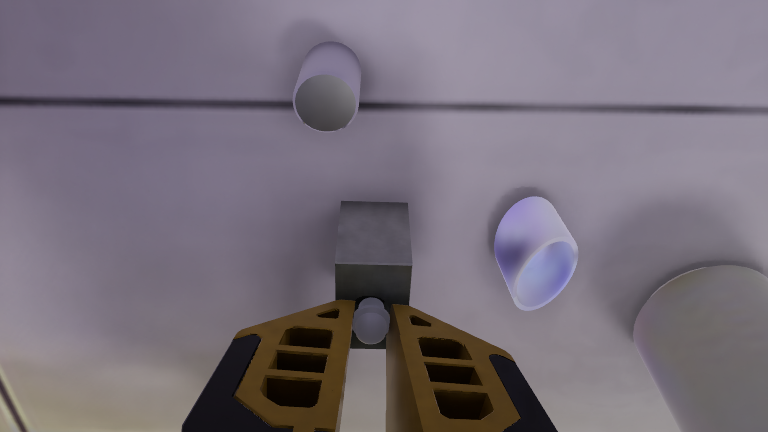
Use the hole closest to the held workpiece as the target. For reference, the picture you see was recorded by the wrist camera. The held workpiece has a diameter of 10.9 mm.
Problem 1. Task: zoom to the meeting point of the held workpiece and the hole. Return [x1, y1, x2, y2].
[320, 270, 430, 380]
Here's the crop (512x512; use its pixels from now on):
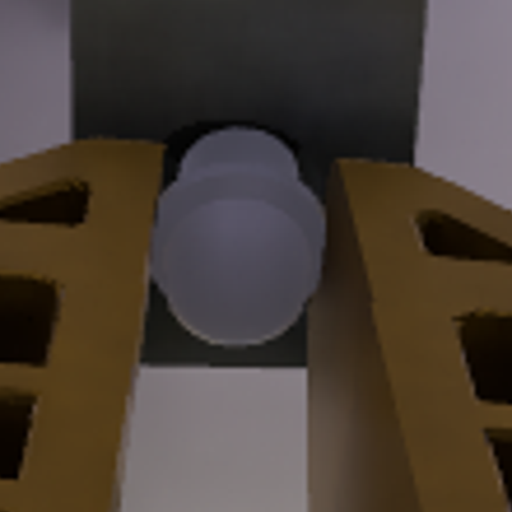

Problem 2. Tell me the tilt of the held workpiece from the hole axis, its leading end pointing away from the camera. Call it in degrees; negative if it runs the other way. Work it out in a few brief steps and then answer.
If it were straight, the held workpiece would be seen about 42° from end-on
It's seen about 36° from end-on
Its tail end leans 42 - 36 = 6° towards the camera, so its leading end points away from the camera
Answer: 6

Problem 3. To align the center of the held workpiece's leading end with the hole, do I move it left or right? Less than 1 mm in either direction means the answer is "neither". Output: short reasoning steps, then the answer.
Leading end at (239, 177), hole at (227, 191)
Gap along the axis ≈ 0.6 mm
Pushed straight in, it lands at (239, 171)
Its miss has a component of 10.9 px right
Scale that way ≈ 16.17 px/mm
Offset = 10.9 / 16.17 = 0.7 mm
Answer: neither

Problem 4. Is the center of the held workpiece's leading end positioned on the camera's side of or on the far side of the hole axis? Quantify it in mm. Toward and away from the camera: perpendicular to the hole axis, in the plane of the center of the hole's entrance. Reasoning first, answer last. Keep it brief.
Leading end at (239, 177), hole at (227, 191)
Gap along the axis ≈ 0.6 mm
Pushed straight in, it lands at (239, 171)
Its miss has a component of 20.4 px towards the camera
Scale that way ≈ 12.06 px/mm
Offset = 20.4 / 12.06 = 1.7 mm
Answer: camera's side, 1.7 mm

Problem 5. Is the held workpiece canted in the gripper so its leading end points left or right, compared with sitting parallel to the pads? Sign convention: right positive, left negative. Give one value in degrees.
0

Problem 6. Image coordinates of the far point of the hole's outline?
(226, 260)

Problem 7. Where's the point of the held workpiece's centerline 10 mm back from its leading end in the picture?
(237, 279)

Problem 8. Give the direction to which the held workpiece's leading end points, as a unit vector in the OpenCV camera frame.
[-0.01, -0.45, 0.89]

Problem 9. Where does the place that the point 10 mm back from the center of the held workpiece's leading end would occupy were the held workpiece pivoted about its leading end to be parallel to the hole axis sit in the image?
(237, 294)

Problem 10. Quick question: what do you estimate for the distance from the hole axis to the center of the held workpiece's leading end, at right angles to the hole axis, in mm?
1.8 mm
